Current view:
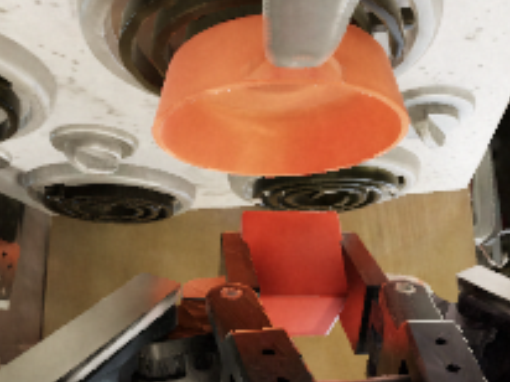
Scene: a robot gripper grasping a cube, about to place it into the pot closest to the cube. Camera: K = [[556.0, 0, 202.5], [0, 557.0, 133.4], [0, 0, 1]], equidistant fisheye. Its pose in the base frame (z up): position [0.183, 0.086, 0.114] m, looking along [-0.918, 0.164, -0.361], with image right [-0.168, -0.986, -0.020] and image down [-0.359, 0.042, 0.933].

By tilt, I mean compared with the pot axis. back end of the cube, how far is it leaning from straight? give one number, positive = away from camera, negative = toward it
-21.6°
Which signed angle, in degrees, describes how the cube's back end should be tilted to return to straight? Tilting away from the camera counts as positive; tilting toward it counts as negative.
+21.6°
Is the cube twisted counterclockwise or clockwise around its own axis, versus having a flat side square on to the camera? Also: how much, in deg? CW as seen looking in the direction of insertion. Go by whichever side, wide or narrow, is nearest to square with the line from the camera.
12.3 deg clockwise
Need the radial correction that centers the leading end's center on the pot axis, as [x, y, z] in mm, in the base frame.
[-3.6, -0.1, 0.0]
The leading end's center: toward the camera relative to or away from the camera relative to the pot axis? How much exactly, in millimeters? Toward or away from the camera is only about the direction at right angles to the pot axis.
Can't tell exactly from this view: probably between 8.0 mm toward and 3.0 mm away. A closer look or another angle would help.
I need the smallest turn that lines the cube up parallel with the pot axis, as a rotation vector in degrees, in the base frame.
[-5, -21, 0]
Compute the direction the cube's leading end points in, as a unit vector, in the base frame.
[-0.37, 0.08, -0.93]
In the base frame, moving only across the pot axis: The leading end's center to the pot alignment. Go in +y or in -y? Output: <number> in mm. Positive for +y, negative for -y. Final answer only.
-0.1
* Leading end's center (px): (283, 236)
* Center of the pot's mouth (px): (281, 138)
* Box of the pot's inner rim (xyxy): [160, 84, 400, 173]
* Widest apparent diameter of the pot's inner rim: 240 px
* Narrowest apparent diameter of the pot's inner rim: 88 px
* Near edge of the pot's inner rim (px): (279, 84)
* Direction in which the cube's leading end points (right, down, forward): [0.00, -0.73, 0.68]
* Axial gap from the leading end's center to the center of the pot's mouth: 34.7 mm
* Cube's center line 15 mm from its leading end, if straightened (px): (283, 282)
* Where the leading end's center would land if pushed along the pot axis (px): (281, 134)
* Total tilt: 22.0 deg
